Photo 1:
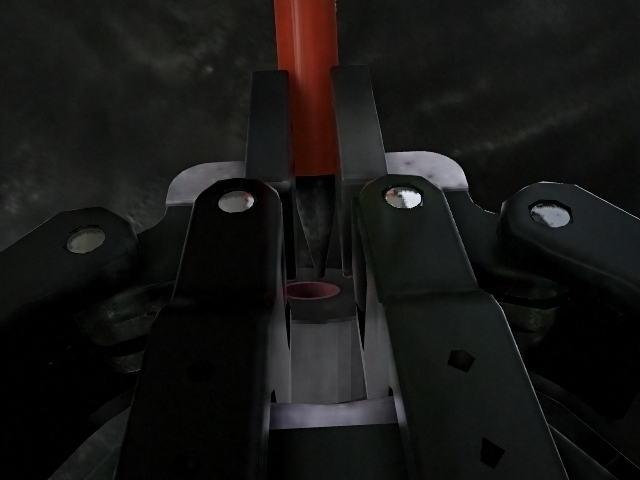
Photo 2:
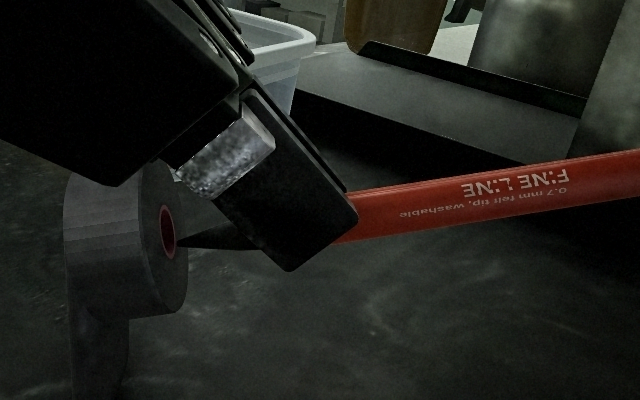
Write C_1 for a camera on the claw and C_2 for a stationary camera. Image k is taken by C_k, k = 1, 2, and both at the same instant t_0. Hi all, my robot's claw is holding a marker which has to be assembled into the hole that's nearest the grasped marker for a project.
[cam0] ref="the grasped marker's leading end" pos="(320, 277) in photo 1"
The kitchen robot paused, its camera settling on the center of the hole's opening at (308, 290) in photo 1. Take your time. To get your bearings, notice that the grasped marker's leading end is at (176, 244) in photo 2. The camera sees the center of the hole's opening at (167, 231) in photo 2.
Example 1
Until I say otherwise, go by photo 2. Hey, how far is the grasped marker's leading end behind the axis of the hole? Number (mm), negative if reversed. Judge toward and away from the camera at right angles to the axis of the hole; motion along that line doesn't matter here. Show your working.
Photo 2: leading end at (176, 244), hole at (167, 231)
Photo 1: leading end at (320, 277), hole at (308, 290)
Let g be the gap along the axis, d the offset away from photo 2's camera, and s the offset downward in photo 2
s ≈ 3.2 mm
In photo 2 it looks 1.6 mm out along the axis: 0.97 g + 0.25 d = 1.6
In photo 1 it looks 2.6 mm across the axis (right is positive): -0.89 d + 0.46 s = 2.6
Solving: g = 2.0 mm, d = -1.3 mm
Answer: -1.3

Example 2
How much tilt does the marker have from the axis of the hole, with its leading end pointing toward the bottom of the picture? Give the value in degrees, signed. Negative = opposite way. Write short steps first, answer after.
Leading end at (176, 244)
50 mm back along its center line: (380, 212)
If it were straight, that would be at (382, 214)
The difference has a component of 2.2 px toward the top of the picture
At about 4.11 px/mm, that's 2.2 / 4.11 = 0.5 mm
Its rear end leans asin(0.5 / 50) = 1° that way, so its leading end points toward the bottom of the picture
Answer: 1

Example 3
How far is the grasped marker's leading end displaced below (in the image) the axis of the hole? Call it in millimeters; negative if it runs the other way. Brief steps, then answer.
Leading end at (176, 244), hole at (167, 231)
Gap along the axis ≈ 2.0 mm
Pushed straight in, it lands at (168, 245)
Its miss has a component of 13.4 px toward the bottom of the picture
Scale that way ≈ 4.16 px/mm
Offset = 13.4 / 4.16 = 3.2 mm
Answer: 3.2

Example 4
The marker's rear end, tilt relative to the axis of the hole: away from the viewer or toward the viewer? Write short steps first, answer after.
Leading end at (176, 244)
50 mm back along its center line: (380, 212)
If it were straight, that would be at (382, 214)
The difference has a component of 1.3 px away from the viewer
At about 0.53 px/mm, that's 1.3 / 0.53 = 2.5 mm
Its rear end leans asin(2.5 / 50) = 3° that way, so its leading end points toward the viewer
Answer: Away
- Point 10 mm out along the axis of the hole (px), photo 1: (308, 243)
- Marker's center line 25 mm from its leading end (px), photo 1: (313, 159)
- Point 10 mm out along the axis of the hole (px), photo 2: (208, 225)
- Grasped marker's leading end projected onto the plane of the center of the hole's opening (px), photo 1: (320, 286)

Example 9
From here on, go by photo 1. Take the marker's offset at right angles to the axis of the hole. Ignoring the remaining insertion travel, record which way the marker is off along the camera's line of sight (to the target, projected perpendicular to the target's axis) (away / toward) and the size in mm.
Away, 2.3 mm

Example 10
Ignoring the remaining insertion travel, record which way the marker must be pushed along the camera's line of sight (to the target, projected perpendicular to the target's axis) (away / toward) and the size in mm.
Toward, 2.3 mm
